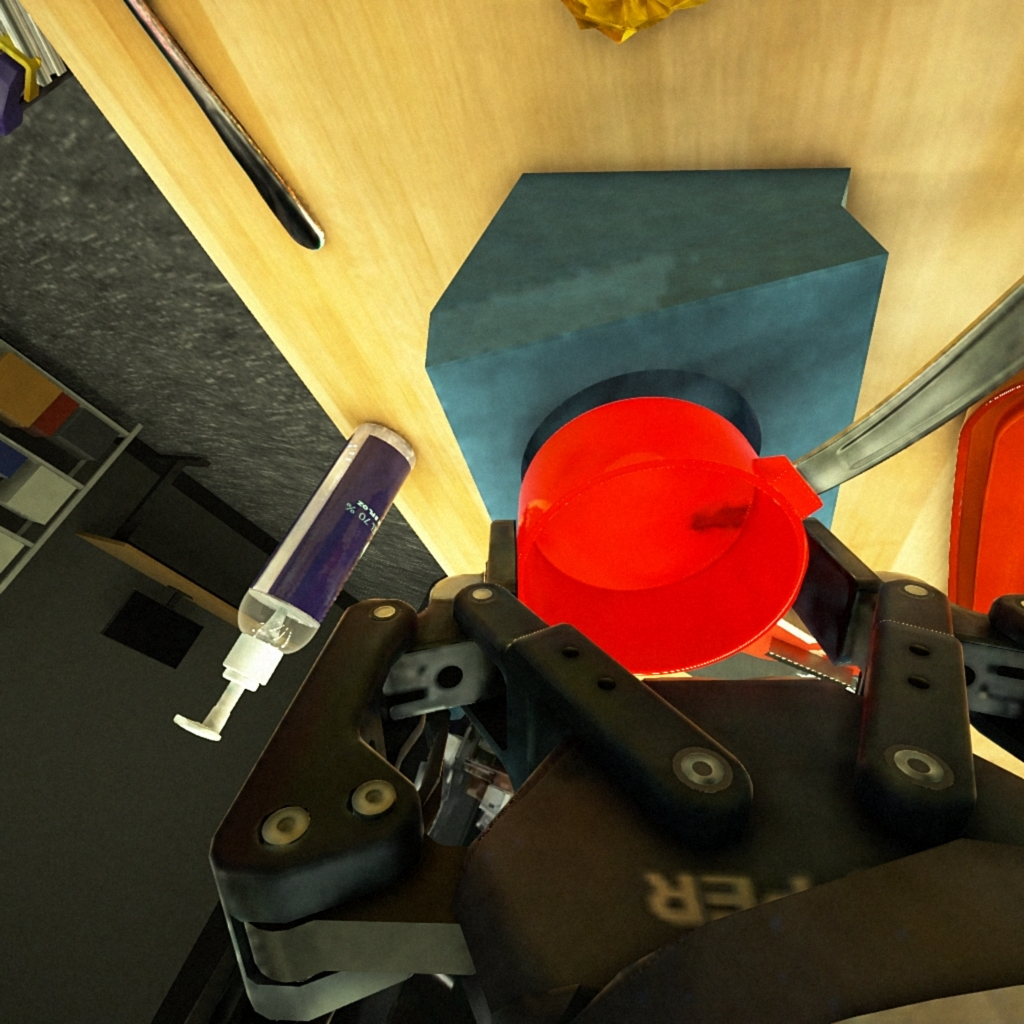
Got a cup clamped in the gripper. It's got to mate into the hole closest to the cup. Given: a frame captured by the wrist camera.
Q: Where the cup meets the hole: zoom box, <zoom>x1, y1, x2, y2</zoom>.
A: <zoom>430, 240, 860, 670</zoom>
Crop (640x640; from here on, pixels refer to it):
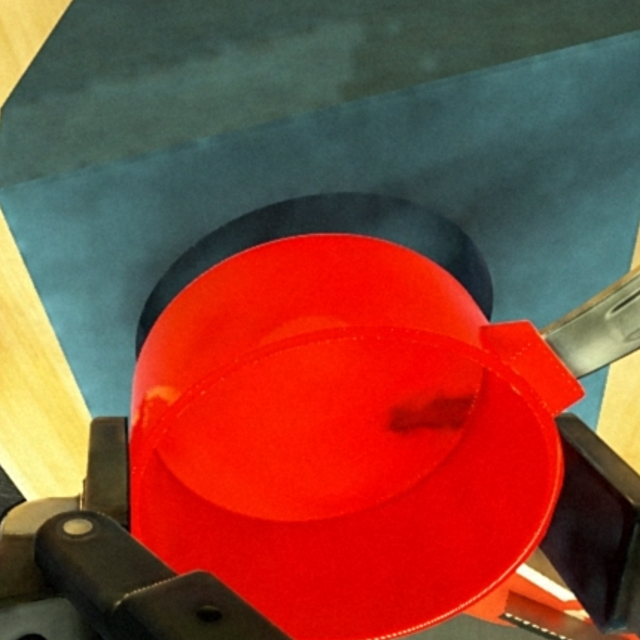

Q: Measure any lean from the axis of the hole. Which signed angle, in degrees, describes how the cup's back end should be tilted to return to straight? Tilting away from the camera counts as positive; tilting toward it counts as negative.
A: +12°

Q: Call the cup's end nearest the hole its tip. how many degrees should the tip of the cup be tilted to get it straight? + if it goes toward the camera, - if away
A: +12°
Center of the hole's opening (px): (311, 341)
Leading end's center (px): (307, 390)
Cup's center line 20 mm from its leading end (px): (323, 453)
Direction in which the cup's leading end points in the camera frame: [0.02, -0.59, 0.81]
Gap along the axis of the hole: 14 mm
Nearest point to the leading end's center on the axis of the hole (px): (323, 389)
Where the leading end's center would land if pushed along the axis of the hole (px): (296, 342)
